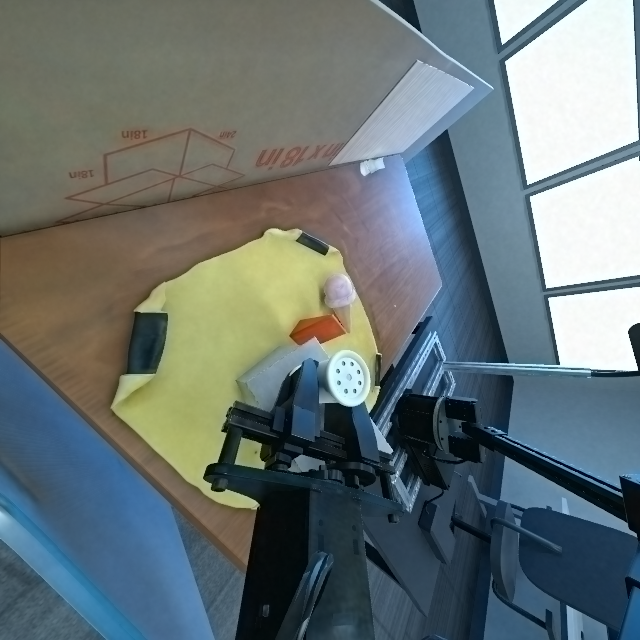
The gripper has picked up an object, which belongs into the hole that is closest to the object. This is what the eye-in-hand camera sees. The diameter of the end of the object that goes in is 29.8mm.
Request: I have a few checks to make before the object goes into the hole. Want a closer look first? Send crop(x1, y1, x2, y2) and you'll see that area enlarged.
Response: crop(260, 320, 380, 440)
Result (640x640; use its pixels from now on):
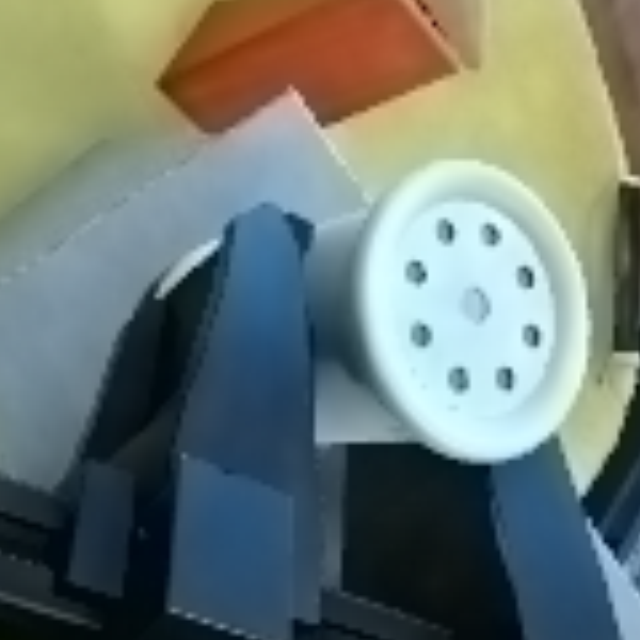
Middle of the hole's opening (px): [241, 364]
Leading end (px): [245, 349]
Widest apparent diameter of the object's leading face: 232 px
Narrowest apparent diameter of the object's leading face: 194 px
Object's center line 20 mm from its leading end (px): [326, 333]
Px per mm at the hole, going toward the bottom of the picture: 7.5
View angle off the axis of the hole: 9 deg
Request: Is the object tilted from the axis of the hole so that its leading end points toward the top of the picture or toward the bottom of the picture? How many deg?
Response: 5 deg down
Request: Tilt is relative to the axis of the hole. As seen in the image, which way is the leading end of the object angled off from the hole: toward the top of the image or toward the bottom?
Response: bottom
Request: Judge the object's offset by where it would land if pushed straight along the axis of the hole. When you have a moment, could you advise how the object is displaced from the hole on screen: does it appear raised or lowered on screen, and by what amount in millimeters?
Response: Raised, 1.9 mm
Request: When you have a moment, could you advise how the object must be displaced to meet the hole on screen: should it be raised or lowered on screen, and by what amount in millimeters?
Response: Lowered, 1.9 mm
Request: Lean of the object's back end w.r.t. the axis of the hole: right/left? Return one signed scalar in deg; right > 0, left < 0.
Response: +20
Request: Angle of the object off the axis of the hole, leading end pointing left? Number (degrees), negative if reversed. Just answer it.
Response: +20
